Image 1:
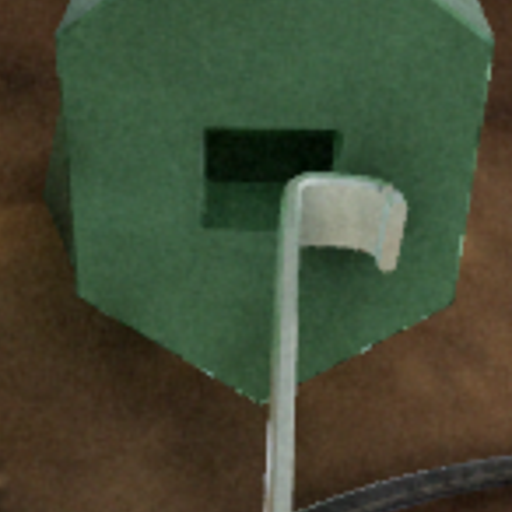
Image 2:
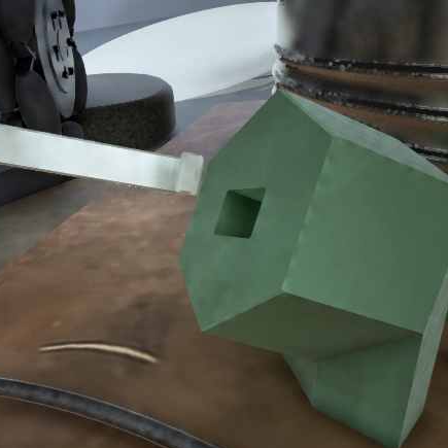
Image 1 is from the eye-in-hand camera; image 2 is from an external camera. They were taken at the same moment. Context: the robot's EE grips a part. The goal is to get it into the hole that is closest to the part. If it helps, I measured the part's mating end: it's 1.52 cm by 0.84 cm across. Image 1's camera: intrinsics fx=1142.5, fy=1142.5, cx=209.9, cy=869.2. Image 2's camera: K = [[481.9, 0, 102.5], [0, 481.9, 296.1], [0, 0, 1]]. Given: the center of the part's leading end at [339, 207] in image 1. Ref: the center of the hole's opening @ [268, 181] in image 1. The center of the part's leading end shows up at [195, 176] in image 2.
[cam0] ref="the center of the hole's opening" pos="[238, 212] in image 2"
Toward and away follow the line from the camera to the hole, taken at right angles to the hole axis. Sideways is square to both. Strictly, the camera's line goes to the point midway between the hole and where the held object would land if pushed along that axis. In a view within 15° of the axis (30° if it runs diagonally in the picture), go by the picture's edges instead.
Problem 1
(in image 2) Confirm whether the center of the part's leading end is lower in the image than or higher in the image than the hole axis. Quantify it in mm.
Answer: 4.6 mm higher

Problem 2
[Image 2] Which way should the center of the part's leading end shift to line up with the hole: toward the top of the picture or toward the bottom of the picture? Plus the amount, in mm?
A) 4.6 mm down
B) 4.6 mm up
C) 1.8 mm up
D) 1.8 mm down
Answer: A

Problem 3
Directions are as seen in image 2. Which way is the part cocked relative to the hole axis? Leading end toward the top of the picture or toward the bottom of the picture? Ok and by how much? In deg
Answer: 9° up

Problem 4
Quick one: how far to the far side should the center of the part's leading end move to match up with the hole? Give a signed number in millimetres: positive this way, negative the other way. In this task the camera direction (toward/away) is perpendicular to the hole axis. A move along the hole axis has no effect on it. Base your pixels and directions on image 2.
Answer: 8.3

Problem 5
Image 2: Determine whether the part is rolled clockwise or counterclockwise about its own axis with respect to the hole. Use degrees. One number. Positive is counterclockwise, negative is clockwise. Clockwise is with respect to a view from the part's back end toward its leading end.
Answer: -3

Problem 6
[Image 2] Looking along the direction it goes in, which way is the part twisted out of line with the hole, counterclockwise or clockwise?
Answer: It's twisted 3° clockwise out of line.
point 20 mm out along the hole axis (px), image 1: [267, 238]
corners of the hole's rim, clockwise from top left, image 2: [227, 190], [267, 187], [250, 238], [213, 234]
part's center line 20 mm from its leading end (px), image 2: [111, 162]
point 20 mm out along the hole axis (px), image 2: [169, 188]
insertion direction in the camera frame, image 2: [0.93, 0.25, 0.28]
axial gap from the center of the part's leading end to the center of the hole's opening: 18.0 mm
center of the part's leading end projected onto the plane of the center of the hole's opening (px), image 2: [260, 200]
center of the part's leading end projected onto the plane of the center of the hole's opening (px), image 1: [335, 156]

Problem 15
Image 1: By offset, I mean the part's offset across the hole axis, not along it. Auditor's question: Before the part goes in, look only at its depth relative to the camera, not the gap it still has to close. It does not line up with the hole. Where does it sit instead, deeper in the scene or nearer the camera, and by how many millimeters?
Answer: Nearer the camera, 2.2 mm

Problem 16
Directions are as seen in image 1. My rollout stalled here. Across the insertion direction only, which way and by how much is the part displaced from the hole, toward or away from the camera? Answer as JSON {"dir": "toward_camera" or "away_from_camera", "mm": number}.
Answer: {"dir": "toward_camera", "mm": 2.2}
